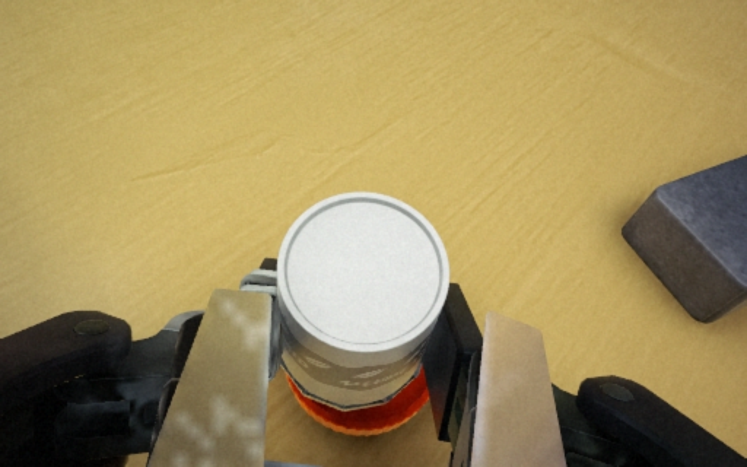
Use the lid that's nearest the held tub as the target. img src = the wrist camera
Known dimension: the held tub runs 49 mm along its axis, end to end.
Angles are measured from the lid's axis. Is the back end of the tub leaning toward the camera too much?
Yes
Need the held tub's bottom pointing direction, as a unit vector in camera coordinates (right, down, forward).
[-0.09, 0.45, 0.89]
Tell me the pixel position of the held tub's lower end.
(352, 330)
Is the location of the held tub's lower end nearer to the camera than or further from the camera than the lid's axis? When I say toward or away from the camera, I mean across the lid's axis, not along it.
Nearer
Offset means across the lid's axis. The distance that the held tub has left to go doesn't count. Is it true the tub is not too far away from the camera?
Yes
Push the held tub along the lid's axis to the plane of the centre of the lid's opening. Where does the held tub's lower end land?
(348, 350)
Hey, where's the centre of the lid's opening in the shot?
(363, 347)
